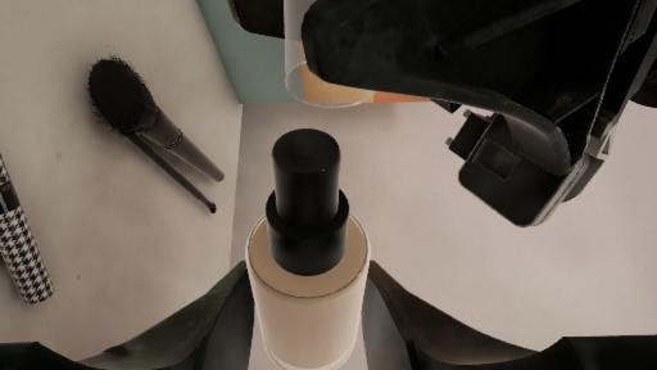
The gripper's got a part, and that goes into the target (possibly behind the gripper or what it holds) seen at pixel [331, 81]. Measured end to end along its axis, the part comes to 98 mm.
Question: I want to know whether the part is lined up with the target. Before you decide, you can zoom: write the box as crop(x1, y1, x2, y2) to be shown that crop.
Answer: crop(130, 20, 480, 370)
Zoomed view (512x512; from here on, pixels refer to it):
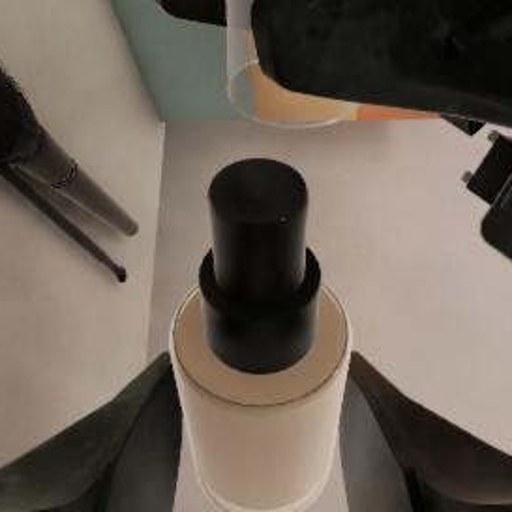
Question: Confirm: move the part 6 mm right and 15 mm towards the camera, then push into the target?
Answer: Not yet. That move goes the wrong way. Tilt the part's tail end 2.1 degrees towards the camera, pivoting on its leading end. Move the part 6 mm right and 15 mm away from the camera. Then slide it straight in.
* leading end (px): [258, 186]
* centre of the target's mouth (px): [295, 89]
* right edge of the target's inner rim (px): [360, 90]
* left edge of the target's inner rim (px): [229, 88]
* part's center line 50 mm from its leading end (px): [261, 359]
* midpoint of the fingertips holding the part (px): [259, 347]
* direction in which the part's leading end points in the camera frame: [0.02, -0.68, -0.73]
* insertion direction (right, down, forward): [0.02, -0.71, -0.70]
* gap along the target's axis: 9 mm
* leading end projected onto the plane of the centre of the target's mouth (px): [257, 142]
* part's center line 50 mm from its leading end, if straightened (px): [261, 367]
